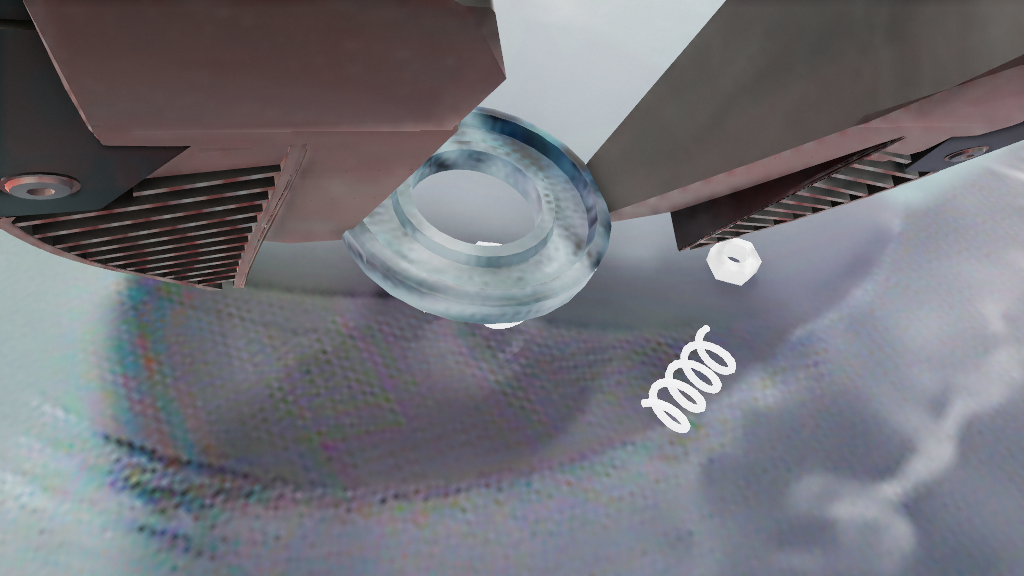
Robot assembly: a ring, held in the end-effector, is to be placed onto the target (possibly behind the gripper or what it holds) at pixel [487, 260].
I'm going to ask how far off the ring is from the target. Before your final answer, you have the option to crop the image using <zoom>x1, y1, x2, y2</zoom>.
<zoom>260, 40, 620, 400</zoom>
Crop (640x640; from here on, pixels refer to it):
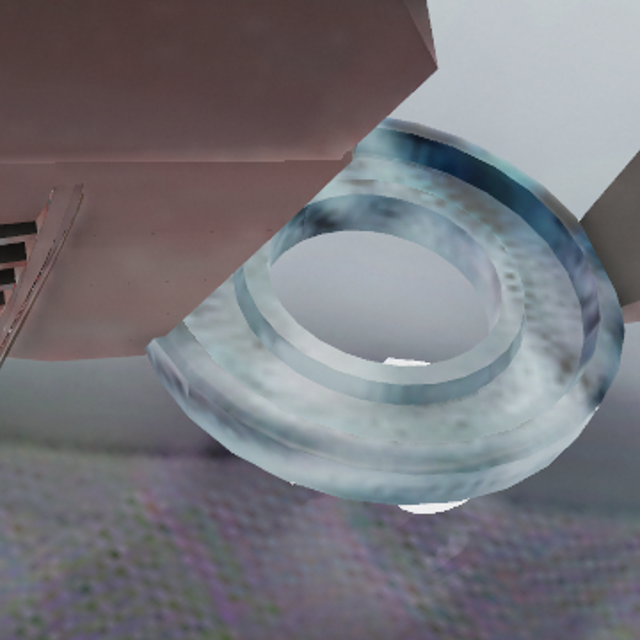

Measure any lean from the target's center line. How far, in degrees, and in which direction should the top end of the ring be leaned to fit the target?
11.0° to the left

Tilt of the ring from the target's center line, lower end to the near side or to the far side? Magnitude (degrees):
near side, 1.4°

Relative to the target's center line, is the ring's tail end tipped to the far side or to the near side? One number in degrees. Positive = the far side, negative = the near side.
1.4

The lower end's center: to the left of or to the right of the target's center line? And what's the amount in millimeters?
left, 3 mm

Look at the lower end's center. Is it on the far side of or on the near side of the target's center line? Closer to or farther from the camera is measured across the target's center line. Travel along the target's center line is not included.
far side

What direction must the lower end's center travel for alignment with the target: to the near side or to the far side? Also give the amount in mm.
near side, 4 mm
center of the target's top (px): (404, 391)
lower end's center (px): (377, 311)
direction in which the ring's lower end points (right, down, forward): [-0.23, 0.61, 0.76]
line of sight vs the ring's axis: 45.3°
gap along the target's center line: 7 mm
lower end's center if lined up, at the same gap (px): (405, 344)
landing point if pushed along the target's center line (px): (377, 358)
